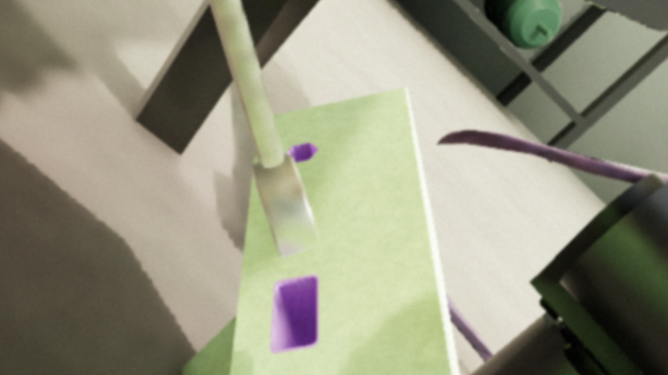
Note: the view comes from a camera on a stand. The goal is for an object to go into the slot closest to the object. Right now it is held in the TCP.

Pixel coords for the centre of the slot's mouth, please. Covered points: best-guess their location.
(295, 312)
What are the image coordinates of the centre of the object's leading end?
(295, 242)
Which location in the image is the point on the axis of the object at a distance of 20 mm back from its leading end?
(267, 146)
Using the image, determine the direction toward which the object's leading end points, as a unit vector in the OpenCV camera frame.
[0.22, 0.75, 0.62]
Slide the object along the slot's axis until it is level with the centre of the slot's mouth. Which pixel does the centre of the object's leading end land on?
(310, 285)
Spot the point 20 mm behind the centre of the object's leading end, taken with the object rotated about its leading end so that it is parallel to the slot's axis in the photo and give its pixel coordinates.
(264, 145)
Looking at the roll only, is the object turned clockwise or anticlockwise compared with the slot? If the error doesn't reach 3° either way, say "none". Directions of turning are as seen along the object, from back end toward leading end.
Anticlockwise
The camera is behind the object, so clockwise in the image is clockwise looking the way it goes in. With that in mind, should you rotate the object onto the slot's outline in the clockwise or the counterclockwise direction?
Rotate it in the clockwise direction.
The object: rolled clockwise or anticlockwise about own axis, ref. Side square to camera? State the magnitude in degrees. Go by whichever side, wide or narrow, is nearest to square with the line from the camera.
2° anticlockwise
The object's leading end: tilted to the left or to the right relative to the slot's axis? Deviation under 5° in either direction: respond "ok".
ok
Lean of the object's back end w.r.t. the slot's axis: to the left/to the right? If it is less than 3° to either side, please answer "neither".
neither
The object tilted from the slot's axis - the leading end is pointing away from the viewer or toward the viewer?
Away
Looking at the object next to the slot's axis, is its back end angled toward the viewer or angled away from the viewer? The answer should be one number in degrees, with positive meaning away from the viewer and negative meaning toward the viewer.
-2
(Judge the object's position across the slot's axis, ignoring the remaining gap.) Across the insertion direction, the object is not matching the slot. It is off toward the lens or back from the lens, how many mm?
Back from the lens, 5.4 mm.
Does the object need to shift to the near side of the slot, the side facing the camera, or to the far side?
near
